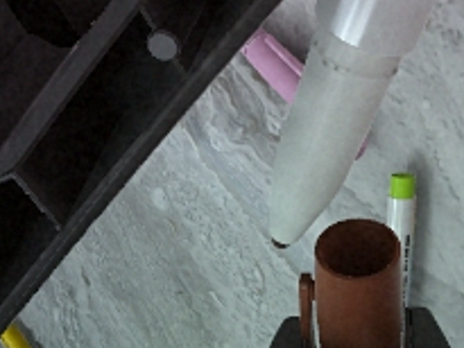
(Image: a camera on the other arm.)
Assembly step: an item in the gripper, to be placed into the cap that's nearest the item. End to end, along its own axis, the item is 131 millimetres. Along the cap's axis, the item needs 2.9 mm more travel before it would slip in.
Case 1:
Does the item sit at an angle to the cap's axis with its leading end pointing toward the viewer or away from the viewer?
Away
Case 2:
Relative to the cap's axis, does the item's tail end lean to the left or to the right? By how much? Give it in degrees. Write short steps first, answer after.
Leading end at (279, 246)
30 mm back along its center line: (360, 38)
If it were straight, that would be at (251, 23)
The difference has a component of 108.3 px to the right
At about 10.79 px/mm, that's 108.3 / 10.79 = 10.0 mm
Its tail end leans asin(10.0 / 30) = 19° that way, so its leading end points to the left
Answer: 19° right
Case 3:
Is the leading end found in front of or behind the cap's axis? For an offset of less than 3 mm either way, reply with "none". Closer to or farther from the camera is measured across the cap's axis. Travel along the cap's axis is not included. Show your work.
Leading end at (279, 246), cap at (357, 247)
Gap along the axis ≈ 2.9 mm
Pushed straight in, it lands at (281, 262)
Its miss has a component of 8.8 px toward the viewer
Scale that way ≈ 5.97 px/mm
Offset = 8.8 / 5.97 = 1.5 mm
Answer: none
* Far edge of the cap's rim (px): (353, 220)
